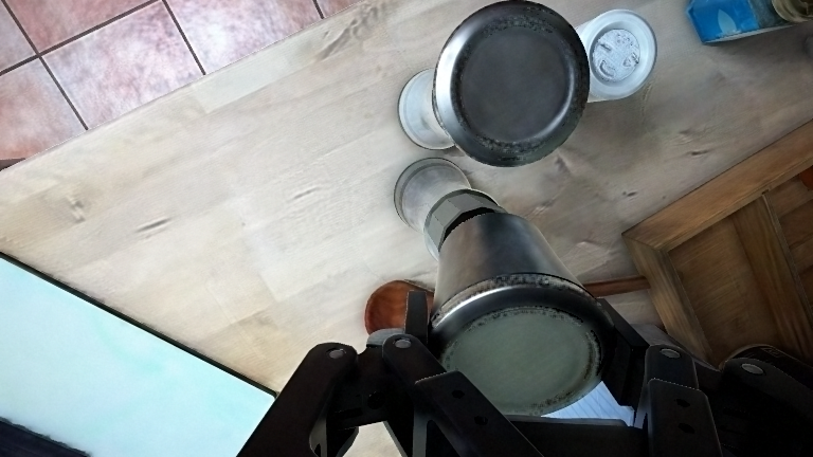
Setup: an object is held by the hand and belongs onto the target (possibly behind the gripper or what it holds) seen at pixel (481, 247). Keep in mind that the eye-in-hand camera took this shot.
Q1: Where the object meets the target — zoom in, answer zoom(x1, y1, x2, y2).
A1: zoom(370, 120, 630, 380)
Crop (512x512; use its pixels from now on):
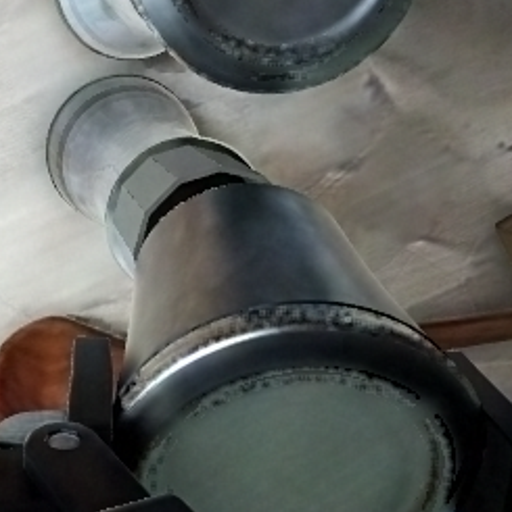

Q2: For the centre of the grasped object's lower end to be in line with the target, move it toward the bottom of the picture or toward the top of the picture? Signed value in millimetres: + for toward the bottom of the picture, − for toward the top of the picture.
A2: -0.7

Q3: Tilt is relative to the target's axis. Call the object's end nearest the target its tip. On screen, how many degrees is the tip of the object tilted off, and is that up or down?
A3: 18°, up

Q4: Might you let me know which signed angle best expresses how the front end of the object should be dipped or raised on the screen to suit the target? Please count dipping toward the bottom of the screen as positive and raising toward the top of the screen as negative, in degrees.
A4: +18°

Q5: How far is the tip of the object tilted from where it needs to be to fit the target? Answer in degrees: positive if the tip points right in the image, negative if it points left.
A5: +6°

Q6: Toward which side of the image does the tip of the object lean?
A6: Right

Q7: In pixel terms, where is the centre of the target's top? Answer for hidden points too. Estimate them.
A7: x=219, y=251

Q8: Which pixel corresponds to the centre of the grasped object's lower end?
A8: x=239, y=274

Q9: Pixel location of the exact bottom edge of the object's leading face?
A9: x=229, y=356

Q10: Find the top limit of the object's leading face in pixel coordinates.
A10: x=250, y=180

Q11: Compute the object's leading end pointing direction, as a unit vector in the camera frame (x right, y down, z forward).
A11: [0.02, -0.52, 0.86]

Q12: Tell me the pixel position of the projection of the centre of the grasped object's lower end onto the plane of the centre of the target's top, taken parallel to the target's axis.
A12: x=219, y=253

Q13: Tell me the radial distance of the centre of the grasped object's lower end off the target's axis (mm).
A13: 0.7 mm
